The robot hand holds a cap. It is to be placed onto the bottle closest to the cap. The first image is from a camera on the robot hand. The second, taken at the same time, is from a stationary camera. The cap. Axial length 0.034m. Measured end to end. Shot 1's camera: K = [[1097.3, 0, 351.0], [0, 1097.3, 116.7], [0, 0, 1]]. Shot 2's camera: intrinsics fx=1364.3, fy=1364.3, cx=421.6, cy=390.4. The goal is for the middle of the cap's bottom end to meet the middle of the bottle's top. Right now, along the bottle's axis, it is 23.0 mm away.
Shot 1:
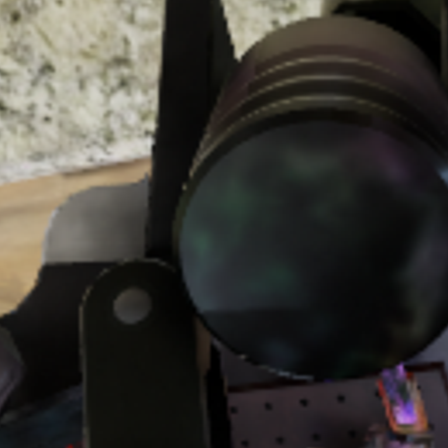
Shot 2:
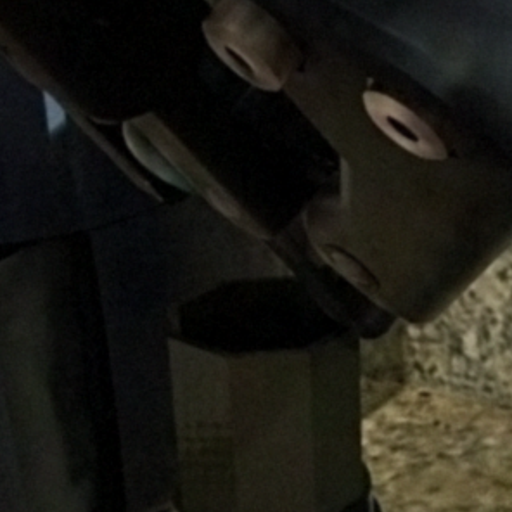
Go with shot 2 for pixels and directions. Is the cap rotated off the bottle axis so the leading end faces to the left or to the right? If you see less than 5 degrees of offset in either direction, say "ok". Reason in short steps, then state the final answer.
Leading end at [253, 140]
10 mm back along its center line: [264, 64]
If it were straight, that would be at [249, 57]
The difference has a component of 14.6 px to the right
At about 8.67 px/mm, that's 14.6 / 8.67 = 1.7 mm
Its back end leans asin(1.7 / 10) = 10° that way, so its leading end points to the left
=> Left
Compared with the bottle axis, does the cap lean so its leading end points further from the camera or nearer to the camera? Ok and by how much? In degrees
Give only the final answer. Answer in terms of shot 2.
12 degrees further
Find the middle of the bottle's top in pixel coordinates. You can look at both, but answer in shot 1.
[380, 79]
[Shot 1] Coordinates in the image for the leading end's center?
[335, 130]
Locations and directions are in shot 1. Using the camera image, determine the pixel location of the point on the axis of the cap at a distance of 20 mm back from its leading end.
[330, 195]
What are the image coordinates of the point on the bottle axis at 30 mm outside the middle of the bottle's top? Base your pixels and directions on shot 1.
[318, 149]
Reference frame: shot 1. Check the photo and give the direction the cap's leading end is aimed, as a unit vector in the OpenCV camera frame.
[0.01, -0.36, 0.93]
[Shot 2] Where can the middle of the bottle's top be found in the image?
[262, 314]
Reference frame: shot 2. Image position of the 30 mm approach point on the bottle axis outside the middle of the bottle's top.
[250, 82]
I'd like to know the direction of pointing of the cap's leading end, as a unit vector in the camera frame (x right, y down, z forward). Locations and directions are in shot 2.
[-0.20, 0.76, 0.62]
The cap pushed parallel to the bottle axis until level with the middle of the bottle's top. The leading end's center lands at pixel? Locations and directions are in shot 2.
[262, 314]
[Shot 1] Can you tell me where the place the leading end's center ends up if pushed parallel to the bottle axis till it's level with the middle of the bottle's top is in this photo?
[380, 78]
